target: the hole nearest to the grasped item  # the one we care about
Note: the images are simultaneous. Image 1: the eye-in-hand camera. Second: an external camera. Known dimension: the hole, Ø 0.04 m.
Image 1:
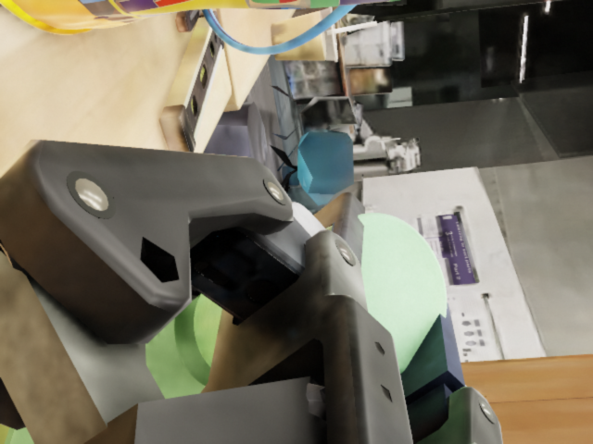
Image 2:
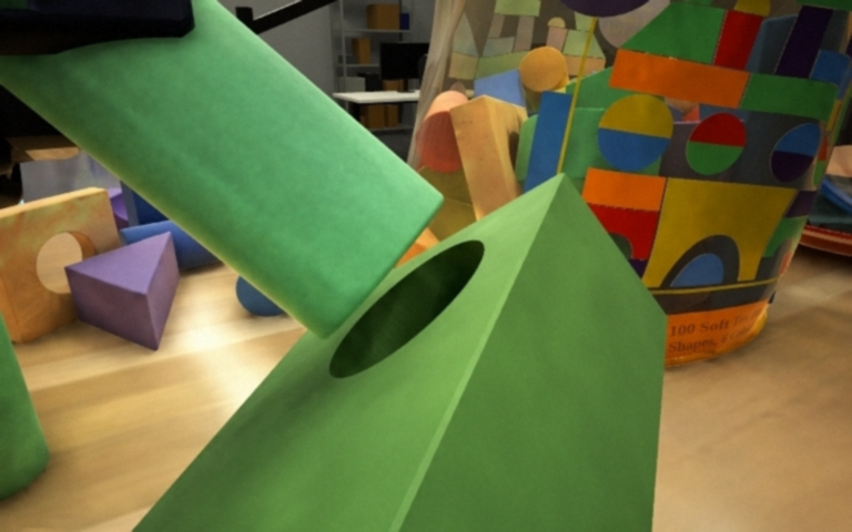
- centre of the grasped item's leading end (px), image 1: (247, 324)
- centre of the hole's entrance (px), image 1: (228, 327)
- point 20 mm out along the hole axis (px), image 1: (267, 323)
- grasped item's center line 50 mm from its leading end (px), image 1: (333, 304)
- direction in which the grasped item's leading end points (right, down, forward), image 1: [-0.50, 0.22, 0.84]
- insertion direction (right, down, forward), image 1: [-0.66, 0.17, 0.73]
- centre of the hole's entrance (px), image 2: (404, 304)
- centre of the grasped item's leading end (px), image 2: (385, 269)
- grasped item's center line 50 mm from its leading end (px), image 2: (183, 97)
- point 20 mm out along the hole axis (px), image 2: (339, 229)
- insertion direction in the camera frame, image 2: [0.62, 0.75, 0.23]
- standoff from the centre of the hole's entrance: 8 mm
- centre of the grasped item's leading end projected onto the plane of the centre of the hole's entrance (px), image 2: (411, 299)
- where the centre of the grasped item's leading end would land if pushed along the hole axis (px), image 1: (232, 325)

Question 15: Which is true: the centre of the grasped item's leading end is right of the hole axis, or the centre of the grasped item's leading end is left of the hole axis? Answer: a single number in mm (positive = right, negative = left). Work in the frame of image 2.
2

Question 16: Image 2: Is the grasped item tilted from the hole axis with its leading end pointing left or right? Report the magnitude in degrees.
right, 9°

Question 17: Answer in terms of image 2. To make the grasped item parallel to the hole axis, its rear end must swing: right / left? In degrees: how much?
right, 9°

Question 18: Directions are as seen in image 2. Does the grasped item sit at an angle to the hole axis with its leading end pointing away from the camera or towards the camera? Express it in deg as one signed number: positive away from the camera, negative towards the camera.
-7
